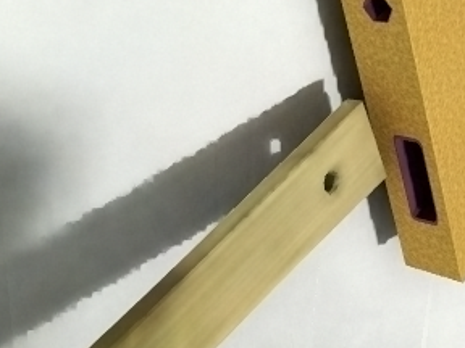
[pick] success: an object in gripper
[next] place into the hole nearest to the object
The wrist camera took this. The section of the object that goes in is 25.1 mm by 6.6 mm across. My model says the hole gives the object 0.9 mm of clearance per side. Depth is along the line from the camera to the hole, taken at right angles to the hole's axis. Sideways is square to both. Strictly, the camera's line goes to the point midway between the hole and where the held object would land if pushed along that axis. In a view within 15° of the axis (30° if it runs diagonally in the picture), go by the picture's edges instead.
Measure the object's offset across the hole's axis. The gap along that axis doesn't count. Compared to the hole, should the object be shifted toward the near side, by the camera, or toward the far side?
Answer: Toward the far side, 5.5 mm.
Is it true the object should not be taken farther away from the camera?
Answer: No
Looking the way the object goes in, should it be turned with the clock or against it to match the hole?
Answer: With it
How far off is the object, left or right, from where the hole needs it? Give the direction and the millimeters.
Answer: 17.2 mm left
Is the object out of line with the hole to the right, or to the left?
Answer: left
